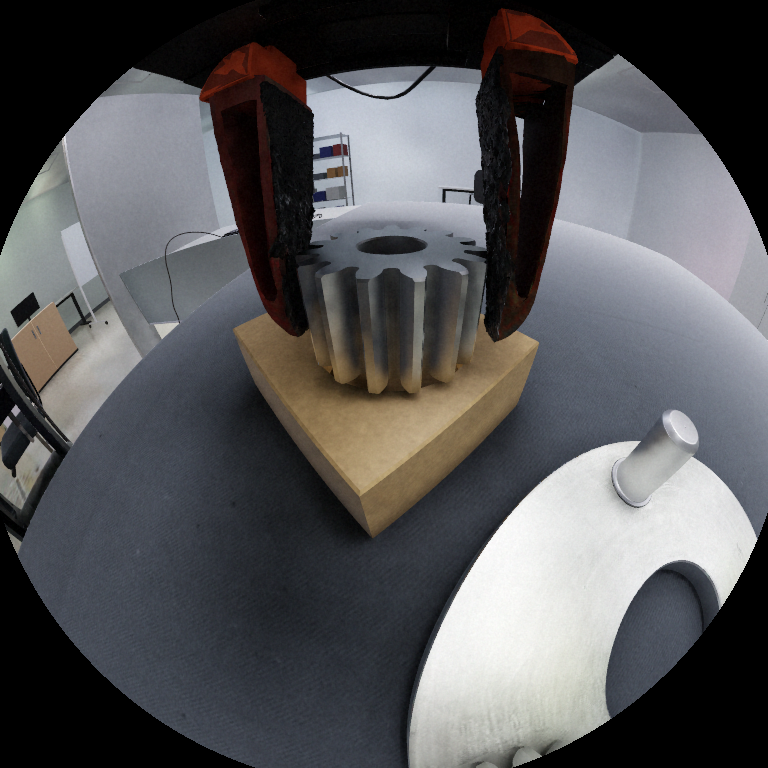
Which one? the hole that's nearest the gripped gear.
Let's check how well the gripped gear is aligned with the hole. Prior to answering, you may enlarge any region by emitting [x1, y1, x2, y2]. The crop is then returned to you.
[260, 170, 600, 510]
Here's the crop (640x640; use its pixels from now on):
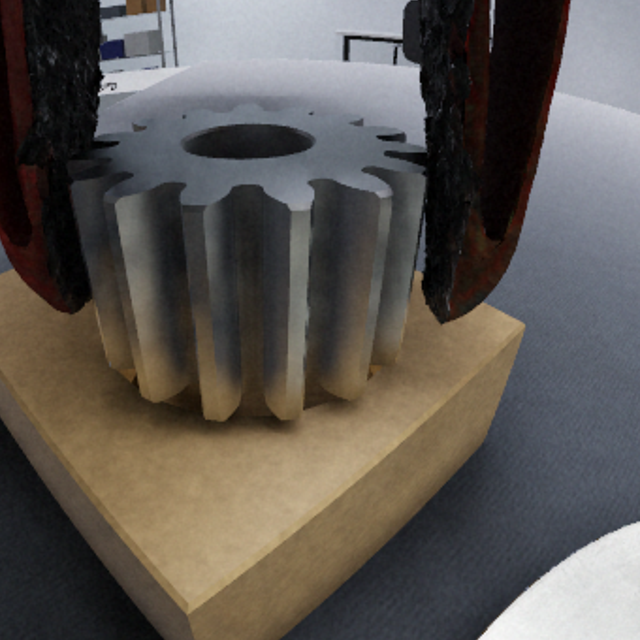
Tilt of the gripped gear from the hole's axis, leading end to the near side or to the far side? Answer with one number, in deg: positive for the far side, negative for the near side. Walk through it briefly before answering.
Leading end at (252, 315)
20 mm back along its center line: (248, 180)
If it were straight, that would be at (247, 179)
The difference has a component of 1.1 px to the near side
At about 2.58 px/mm, that's 1.1 / 2.58 = 0.4 mm
Its back end leans asin(0.4 / 20) = 1° that way, so its leading end points to the far side
Final answer: 1
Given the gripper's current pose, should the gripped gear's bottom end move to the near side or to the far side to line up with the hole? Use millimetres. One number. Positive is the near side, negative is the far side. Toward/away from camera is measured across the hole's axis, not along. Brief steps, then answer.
Leading end at (252, 315), hole at (250, 315)
Gap along the axis ≈ 2.1 mm
Pushed straight in, it lands at (252, 327)
Its miss has a component of 12.4 px to the near side
Scale that way ≈ 3.84 px/mm
Offset = 12.4 / 3.84 = 3.2 mm
Final answer: -3.2
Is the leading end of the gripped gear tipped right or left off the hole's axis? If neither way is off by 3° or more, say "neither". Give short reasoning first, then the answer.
Leading end at (252, 315)
20 mm back along its center line: (248, 180)
If it were straight, that would be at (247, 179)
The difference has a component of 0.8 px right
At about 8.32 px/mm, that's 0.8 / 8.32 = 0.1 mm
Its back end leans asin(0.1 / 20) = 0° that way
Final answer: neither
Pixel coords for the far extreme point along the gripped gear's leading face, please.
(250, 246)
